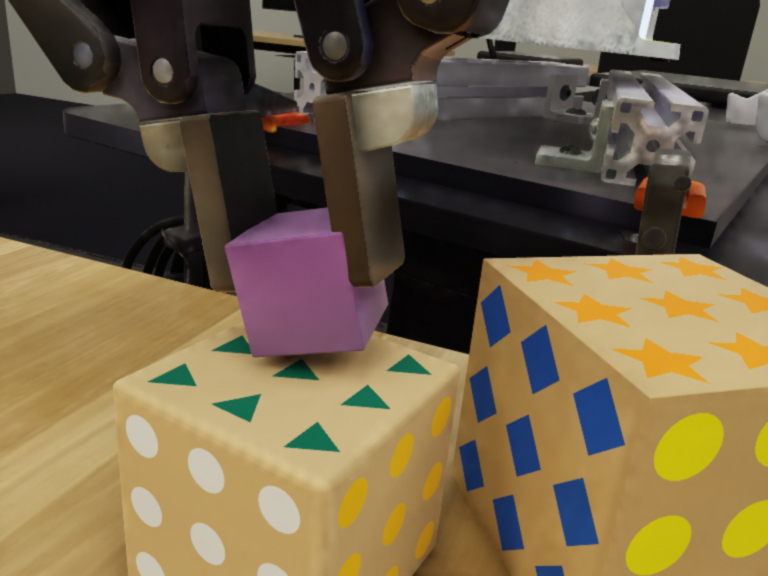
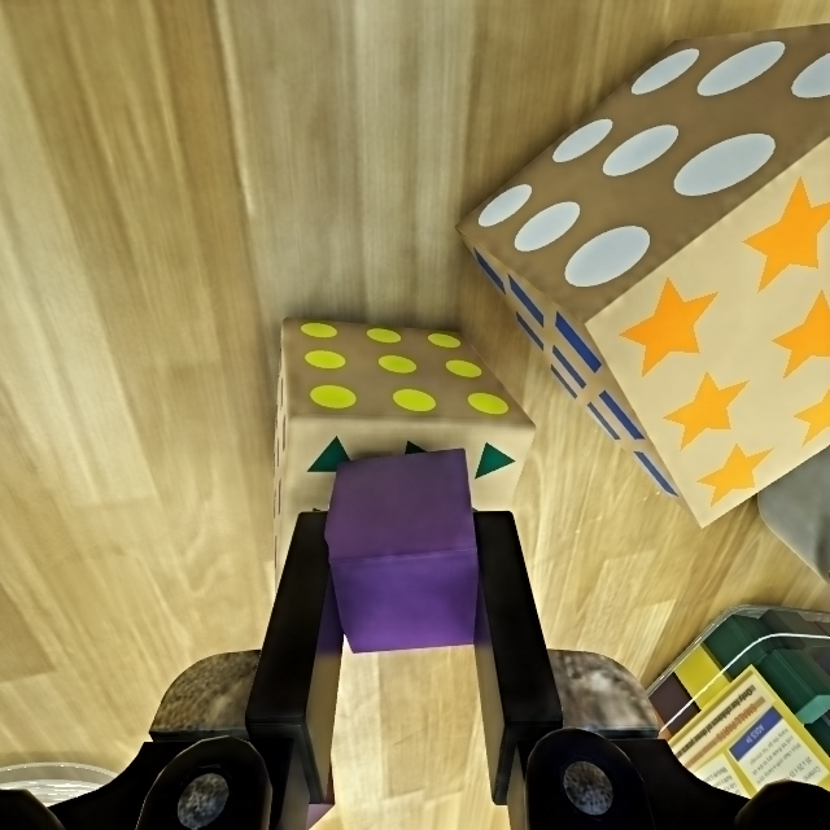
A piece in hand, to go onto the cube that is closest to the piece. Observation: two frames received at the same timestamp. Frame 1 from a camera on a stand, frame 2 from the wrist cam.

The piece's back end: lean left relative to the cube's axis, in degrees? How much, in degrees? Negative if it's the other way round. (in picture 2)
+14

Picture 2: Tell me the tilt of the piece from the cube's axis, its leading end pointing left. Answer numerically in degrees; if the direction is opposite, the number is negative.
-14

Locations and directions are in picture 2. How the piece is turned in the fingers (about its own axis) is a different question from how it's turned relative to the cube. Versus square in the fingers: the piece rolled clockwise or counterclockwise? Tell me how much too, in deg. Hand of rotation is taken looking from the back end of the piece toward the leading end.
8° counterclockwise

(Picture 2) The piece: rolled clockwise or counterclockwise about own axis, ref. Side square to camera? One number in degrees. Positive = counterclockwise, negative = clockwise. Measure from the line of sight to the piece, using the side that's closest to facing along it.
+10

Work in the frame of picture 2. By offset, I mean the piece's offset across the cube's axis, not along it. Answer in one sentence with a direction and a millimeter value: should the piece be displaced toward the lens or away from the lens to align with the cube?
It should be displaced 10.7 mm away from the lens.

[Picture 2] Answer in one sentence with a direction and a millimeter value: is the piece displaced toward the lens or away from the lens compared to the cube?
It is displaced 10.7 mm toward the lens.

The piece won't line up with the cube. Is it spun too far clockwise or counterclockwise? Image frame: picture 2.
It's spun 20° too far counterclockwise.
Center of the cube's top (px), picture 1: (297, 371)
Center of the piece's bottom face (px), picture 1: (324, 330)
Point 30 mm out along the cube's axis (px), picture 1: (302, 238)
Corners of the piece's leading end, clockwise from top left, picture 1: (291, 312), (389, 304), (364, 351), (251, 358)
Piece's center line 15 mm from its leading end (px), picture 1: (311, 267)
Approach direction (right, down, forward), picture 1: [-0.08, 0.92, 0.38]
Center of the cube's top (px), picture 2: (402, 522)
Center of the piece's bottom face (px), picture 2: (410, 501)
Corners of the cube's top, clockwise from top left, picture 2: (289, 420), (540, 427), (480, 593), (275, 609)
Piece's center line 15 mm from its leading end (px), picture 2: (409, 558)
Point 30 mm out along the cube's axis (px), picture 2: (438, 638)
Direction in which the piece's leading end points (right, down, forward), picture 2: [0.01, -0.57, 0.82]
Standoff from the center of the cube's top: 5.3 mm
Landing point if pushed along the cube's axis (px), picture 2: (404, 484)
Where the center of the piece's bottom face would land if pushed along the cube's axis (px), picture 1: (323, 350)
